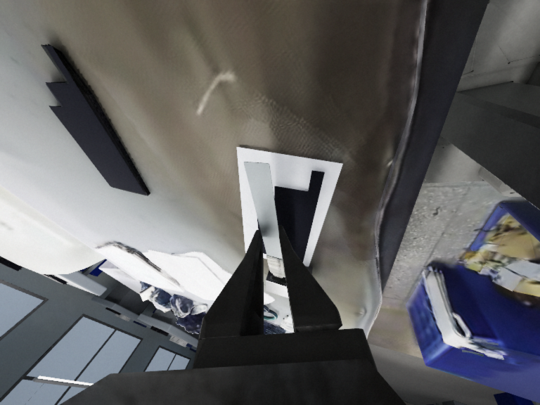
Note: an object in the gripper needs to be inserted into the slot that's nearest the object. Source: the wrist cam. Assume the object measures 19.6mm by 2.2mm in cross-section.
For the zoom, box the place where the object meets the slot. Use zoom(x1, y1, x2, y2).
zoom(220, 220, 320, 320)
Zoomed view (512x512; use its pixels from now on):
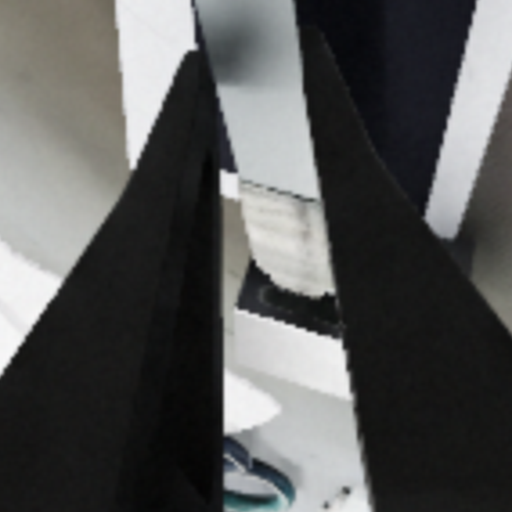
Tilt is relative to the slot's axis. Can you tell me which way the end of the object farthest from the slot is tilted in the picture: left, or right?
Left
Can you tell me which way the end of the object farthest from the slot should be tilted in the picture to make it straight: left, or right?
Right
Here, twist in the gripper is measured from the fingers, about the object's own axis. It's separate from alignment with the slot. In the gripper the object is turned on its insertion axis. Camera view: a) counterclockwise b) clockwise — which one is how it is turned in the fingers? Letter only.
b
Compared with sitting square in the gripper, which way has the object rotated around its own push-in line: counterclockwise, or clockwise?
It has rotated clockwise, by 23 degrees.
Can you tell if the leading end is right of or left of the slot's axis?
left
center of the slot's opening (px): (306, 306)
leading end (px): (299, 288)
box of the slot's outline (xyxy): [263, 287, 350, 326]
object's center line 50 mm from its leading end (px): (275, 171)
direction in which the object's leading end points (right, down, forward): [0.12, 0.75, 0.65]
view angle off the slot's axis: 24 degrees
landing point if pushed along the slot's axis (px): (298, 305)
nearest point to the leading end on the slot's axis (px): (307, 289)
